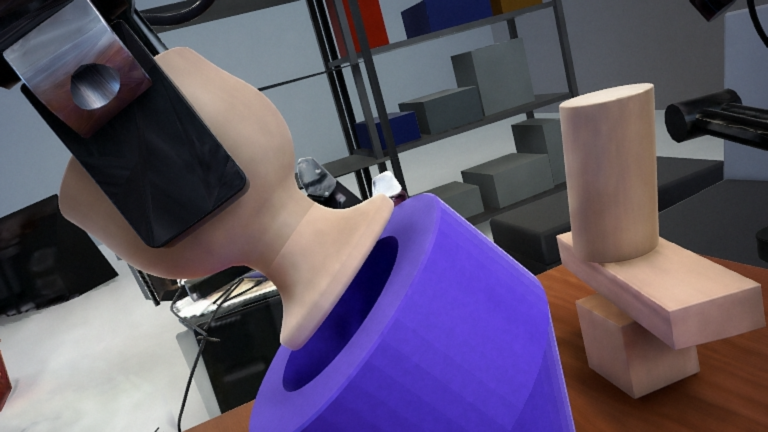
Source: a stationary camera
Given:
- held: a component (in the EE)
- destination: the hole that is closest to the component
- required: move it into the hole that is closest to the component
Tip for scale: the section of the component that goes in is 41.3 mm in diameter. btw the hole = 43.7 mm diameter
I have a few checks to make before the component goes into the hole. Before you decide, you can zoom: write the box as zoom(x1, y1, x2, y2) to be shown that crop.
zoom(210, 82, 560, 432)
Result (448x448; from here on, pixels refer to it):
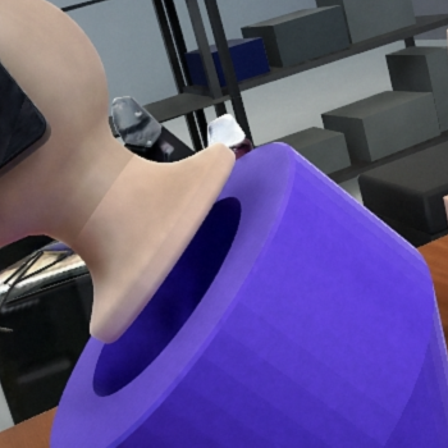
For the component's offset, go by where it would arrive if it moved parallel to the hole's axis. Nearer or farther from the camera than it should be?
nearer
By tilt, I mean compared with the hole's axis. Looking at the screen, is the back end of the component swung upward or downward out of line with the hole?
downward
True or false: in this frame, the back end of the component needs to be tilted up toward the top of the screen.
True
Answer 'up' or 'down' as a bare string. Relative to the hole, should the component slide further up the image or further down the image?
down
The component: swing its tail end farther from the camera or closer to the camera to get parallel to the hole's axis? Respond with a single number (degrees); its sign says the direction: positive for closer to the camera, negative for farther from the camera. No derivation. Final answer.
+9
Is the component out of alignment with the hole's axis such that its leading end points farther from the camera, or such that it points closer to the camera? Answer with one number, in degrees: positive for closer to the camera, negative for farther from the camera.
+9
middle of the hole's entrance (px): (165, 291)
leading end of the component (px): (174, 248)
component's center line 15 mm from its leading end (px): (105, 202)
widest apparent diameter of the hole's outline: 242 px
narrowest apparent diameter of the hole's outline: 60 px
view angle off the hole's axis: 76 deg
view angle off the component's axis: 86 deg
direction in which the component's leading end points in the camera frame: [0.82, 0.56, 0.07]
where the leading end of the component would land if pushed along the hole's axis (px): (192, 262)
